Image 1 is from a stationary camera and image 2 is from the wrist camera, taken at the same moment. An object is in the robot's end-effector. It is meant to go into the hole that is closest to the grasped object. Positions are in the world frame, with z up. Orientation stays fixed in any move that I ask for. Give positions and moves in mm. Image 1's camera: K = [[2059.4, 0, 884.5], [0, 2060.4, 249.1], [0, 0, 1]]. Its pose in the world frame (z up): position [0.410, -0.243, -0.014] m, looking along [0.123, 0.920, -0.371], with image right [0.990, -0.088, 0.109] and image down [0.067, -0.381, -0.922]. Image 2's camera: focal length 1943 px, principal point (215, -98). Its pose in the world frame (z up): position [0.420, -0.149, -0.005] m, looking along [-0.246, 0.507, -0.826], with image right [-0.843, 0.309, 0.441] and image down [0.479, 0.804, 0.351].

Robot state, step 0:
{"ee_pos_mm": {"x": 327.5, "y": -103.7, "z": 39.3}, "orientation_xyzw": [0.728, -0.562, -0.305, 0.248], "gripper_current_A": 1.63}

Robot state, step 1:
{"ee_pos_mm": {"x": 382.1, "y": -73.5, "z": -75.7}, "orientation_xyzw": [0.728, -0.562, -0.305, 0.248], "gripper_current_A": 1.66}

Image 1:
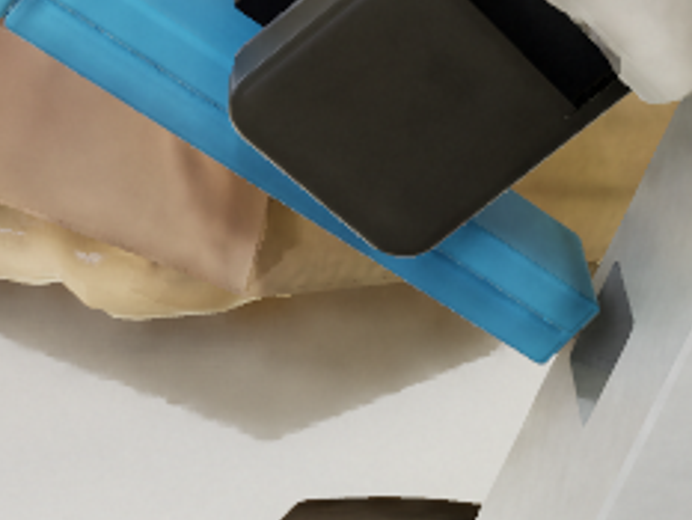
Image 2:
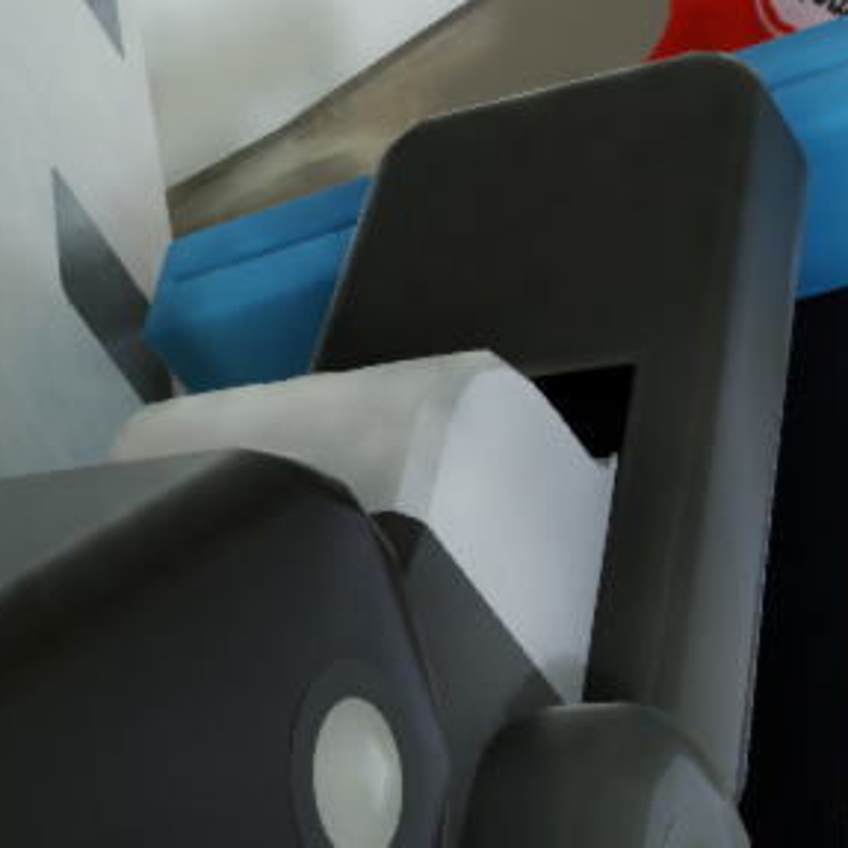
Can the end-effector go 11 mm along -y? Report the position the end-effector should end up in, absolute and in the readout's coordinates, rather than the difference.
{"x": 382.1, "y": -84.5, "z": -75.7}
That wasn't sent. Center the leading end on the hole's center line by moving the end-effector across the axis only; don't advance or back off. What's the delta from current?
{"x": 1.0, "y": -7.0, "z": 0.4}
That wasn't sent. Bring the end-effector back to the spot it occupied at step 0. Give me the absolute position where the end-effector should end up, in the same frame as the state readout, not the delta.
{"x": 327.5, "y": -103.7, "z": 39.3}
